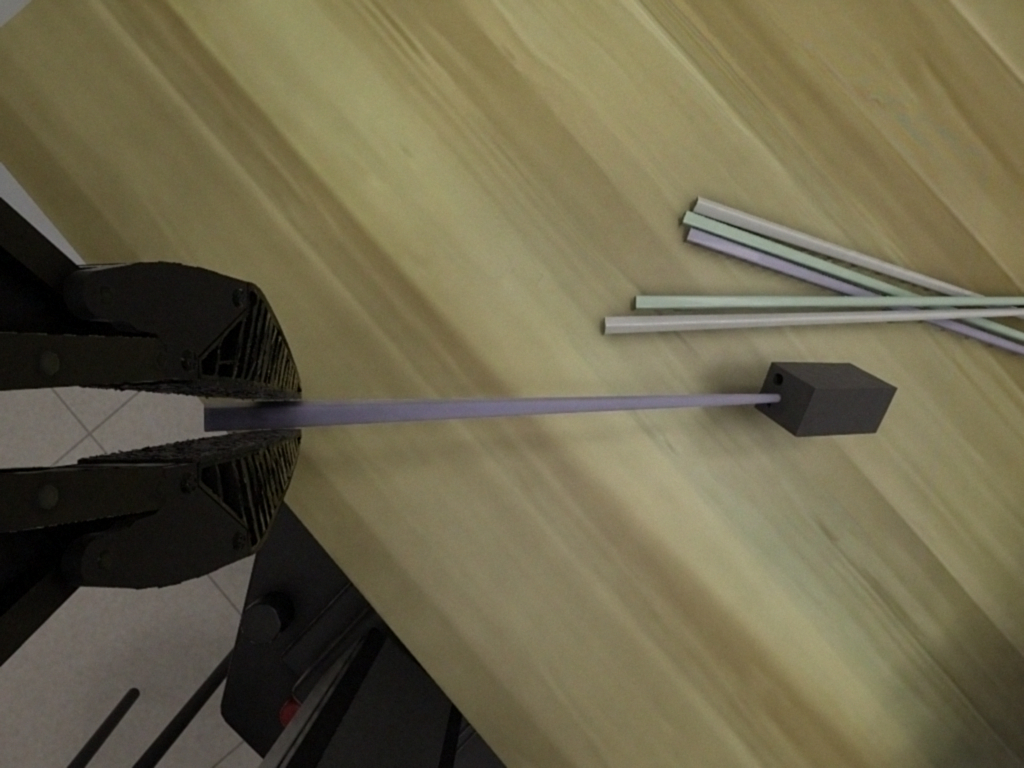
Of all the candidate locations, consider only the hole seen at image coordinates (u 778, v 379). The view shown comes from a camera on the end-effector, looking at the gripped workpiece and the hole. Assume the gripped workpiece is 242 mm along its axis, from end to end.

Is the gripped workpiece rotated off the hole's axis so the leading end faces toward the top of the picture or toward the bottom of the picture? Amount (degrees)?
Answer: Up, 1°

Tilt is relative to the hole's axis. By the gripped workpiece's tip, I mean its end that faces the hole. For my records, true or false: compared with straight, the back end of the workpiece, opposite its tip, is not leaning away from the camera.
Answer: True

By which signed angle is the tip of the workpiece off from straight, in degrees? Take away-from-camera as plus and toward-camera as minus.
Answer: +3°

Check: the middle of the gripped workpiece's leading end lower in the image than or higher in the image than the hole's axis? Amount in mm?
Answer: Lower, 8.7 mm

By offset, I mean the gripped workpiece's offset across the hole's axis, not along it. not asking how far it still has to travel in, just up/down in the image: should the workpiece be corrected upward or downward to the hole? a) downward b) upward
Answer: b

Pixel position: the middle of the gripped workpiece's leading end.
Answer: [777, 397]

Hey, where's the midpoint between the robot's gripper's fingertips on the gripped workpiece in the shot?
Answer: [287, 414]

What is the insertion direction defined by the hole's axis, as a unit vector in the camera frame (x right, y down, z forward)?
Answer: [0.92, 0.00, 0.39]

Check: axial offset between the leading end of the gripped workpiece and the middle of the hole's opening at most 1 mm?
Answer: Yes

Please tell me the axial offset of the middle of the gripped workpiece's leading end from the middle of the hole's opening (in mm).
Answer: 0.2 mm

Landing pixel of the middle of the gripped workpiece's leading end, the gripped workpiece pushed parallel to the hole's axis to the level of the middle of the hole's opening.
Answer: [778, 397]
